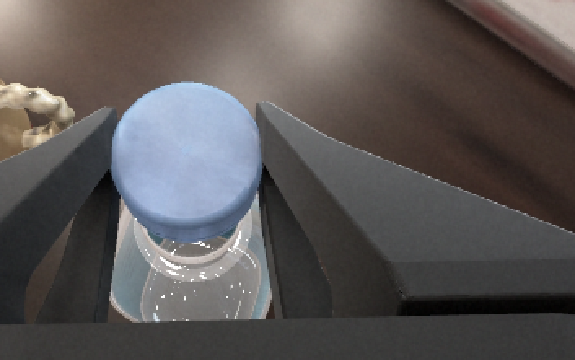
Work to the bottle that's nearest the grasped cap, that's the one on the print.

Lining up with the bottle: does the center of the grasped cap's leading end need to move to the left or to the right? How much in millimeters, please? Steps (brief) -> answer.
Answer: Bottom at x=188, y=173, bottle at x=190, y=203
Gap along the axis ≈ 17.3 mm
Pushed straight on, it lands at x=191, y=196
Its miss has a component of 2.3 px to the right
Scale that way ≈ 4.05 px/mm
Offset = 2.3 / 4.05 = 0.6 mm
Answer: Left, 0.6 mm
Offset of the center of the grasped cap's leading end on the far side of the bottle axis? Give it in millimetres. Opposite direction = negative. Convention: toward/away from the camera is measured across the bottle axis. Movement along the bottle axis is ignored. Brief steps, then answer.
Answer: Bottom at x=188, y=173, bottle at x=190, y=203
Gap along the axis ≈ 17.3 mm
Pushed straight on, it lands at x=191, y=196
Its miss has a component of 7.5 px further from the camera
Scale that way ≈ 3.93 px/mm
Offset = 7.5 / 3.93 = 1.9 mm
Answer: 1.9
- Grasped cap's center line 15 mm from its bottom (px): x=186, y=151
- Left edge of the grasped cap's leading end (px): x=119, y=181
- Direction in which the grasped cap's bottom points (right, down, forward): [0.05, 0.39, 0.92]
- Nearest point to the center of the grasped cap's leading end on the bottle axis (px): x=187, y=181
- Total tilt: 3°
